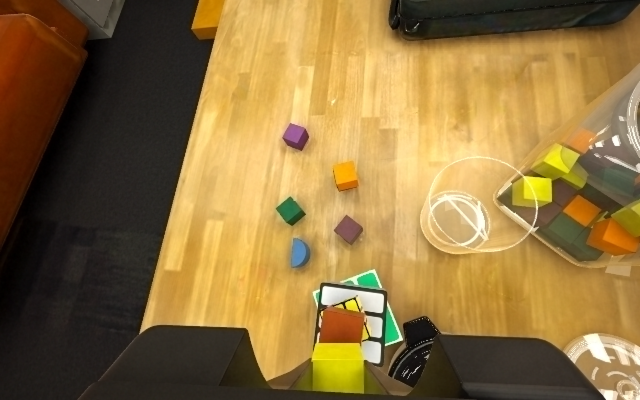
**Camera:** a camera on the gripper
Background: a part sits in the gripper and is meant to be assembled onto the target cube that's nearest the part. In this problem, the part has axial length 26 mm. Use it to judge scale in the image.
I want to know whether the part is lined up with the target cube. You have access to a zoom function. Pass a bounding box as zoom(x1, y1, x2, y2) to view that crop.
zoom(260, 250, 410, 400)
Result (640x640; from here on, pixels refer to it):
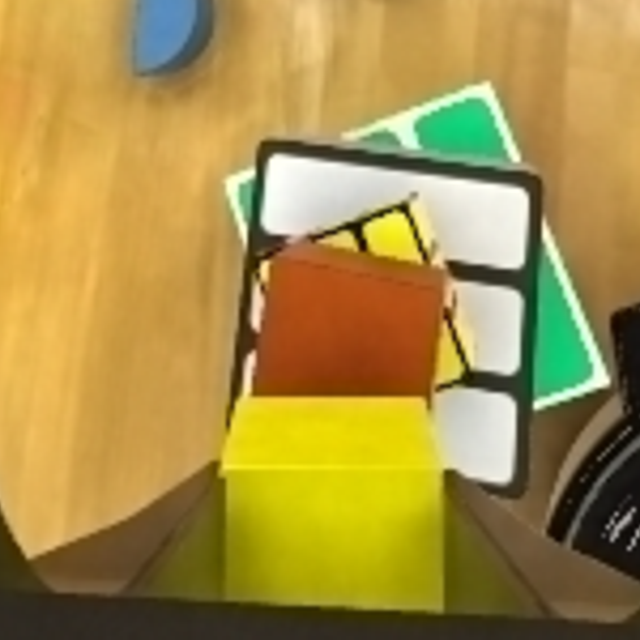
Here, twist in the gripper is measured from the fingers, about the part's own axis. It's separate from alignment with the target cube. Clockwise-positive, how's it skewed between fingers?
-2°
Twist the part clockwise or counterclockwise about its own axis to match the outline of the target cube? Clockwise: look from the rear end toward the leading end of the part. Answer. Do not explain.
Clockwise
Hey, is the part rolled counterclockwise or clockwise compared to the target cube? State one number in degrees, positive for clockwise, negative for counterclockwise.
-10
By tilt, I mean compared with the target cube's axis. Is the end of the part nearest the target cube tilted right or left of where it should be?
left
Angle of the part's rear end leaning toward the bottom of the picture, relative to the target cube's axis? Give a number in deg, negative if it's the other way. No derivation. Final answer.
5
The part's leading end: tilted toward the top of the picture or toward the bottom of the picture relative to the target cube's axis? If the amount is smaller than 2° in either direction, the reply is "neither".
Up
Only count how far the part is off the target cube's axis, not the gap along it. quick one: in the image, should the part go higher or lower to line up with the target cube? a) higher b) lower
a
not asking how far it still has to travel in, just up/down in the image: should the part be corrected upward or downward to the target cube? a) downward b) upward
b
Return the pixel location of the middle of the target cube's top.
(342, 366)
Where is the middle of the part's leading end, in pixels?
(333, 499)
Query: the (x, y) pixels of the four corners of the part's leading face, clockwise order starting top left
(236, 395), (425, 395), (435, 607), (239, 606)
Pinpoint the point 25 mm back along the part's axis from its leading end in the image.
(333, 589)
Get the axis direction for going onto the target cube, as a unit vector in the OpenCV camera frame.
[0.20, 0.27, 0.94]
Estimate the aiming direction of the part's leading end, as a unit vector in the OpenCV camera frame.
[0.06, 0.19, 0.98]
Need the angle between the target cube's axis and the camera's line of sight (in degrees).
13°
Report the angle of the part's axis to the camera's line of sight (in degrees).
20°
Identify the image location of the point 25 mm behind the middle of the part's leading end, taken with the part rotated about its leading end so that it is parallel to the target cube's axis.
(304, 568)
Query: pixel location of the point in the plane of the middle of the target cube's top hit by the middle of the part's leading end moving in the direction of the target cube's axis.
(340, 482)
